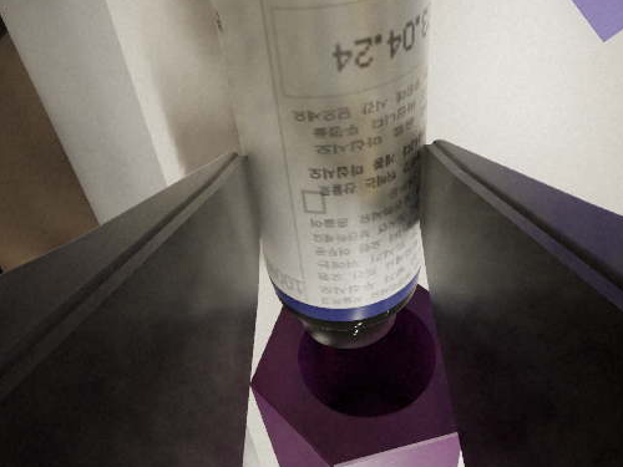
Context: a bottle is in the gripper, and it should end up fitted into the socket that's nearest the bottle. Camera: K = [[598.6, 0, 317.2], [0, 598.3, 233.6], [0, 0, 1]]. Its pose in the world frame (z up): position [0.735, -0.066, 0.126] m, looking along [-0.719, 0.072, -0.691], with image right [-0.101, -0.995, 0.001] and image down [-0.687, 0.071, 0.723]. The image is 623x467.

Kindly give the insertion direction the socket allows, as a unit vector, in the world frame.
[-1.00, 0.00, 0.00]
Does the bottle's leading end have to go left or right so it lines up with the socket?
right
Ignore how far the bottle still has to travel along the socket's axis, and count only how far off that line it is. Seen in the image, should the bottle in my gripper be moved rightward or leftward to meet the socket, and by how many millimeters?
Rightward, 2.5 mm
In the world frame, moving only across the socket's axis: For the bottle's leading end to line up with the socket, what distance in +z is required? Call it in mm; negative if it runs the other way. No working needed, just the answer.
-1.7
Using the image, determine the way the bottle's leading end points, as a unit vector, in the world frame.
[-1.00, 0.01, 0.10]
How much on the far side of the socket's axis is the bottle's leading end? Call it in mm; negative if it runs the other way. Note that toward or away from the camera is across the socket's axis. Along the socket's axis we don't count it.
-1.6
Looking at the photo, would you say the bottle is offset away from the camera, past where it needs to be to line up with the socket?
No
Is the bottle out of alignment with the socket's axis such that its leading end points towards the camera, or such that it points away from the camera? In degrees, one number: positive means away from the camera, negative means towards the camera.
-6
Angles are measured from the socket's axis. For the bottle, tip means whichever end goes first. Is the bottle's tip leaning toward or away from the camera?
It's leaning toward the camera.
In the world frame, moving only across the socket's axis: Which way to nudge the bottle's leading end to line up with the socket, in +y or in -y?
-y
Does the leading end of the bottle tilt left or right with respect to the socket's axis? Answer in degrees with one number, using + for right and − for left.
-1
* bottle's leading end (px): [348, 310]
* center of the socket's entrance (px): [366, 352]
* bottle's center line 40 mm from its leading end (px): [329, 95]
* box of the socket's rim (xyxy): [297, 297, 435, 417]
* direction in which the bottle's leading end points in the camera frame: [0.09, 0.76, 0.65]
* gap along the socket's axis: 15.9 mm
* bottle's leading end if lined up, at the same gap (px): [362, 301]
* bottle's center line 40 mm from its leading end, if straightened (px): [327, 112]
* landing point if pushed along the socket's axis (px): [353, 361]
